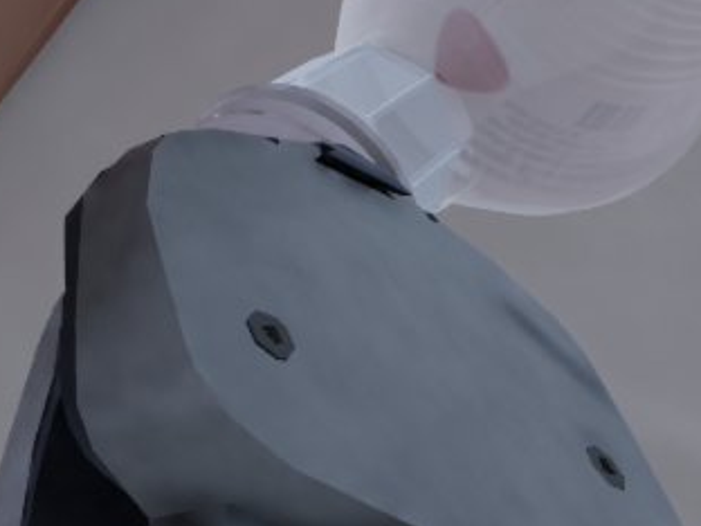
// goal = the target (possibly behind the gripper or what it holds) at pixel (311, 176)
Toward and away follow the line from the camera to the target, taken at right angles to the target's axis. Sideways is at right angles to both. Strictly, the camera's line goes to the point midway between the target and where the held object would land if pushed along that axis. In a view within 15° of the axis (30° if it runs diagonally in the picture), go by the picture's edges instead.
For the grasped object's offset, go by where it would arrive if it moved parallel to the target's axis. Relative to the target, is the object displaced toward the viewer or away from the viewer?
Away from the viewer

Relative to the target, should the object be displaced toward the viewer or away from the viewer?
Toward the viewer

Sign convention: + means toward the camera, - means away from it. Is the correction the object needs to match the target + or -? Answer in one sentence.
The correction is +.

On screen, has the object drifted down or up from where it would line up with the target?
Down

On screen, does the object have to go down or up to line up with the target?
Up

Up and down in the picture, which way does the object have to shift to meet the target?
Up

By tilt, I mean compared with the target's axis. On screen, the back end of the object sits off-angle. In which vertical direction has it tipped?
Down

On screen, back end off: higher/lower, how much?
Lower, 7.6°
